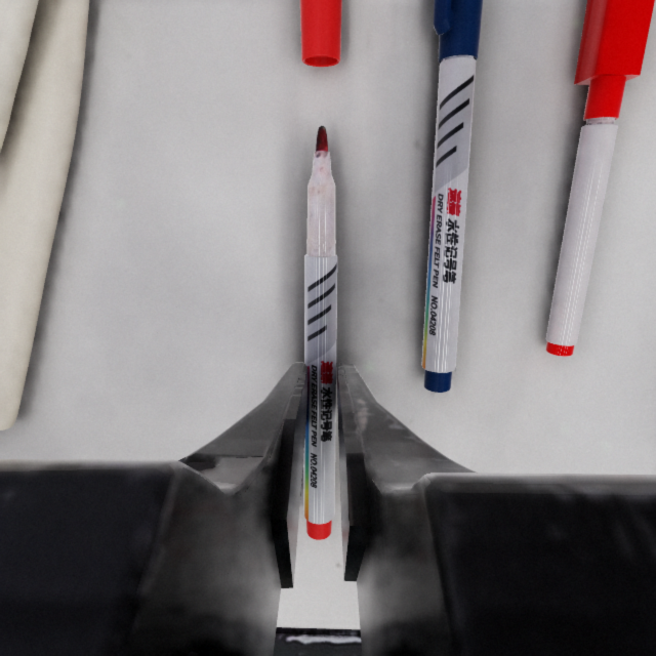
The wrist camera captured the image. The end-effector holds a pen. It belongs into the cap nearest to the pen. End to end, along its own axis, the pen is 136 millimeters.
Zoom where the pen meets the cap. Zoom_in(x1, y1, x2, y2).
zoom_in(190, 0, 420, 230)
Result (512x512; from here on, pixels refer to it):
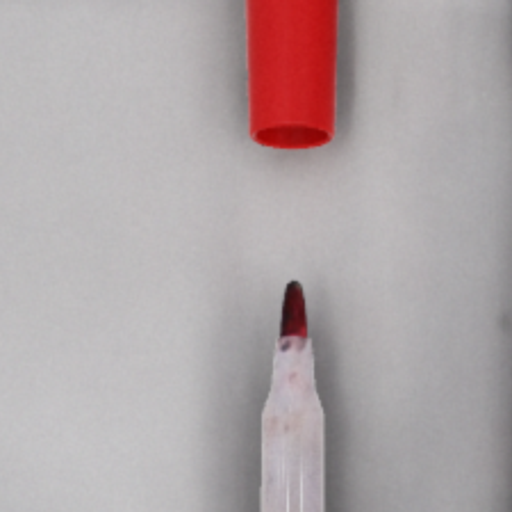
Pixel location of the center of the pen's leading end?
(294, 280)
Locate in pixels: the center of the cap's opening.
(292, 137)
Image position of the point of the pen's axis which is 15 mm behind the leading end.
(293, 405)
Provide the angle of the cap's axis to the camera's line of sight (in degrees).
76
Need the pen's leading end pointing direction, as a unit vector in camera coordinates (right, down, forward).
[0.01, -0.96, -0.26]
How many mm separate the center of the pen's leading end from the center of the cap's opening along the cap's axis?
17 mm
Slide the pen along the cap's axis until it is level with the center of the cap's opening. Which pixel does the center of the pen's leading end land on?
(293, 127)
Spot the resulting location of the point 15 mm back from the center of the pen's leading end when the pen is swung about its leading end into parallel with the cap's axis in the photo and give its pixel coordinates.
(294, 405)
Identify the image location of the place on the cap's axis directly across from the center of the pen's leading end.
(292, 285)
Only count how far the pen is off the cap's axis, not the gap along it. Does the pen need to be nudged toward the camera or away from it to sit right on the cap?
Away from it
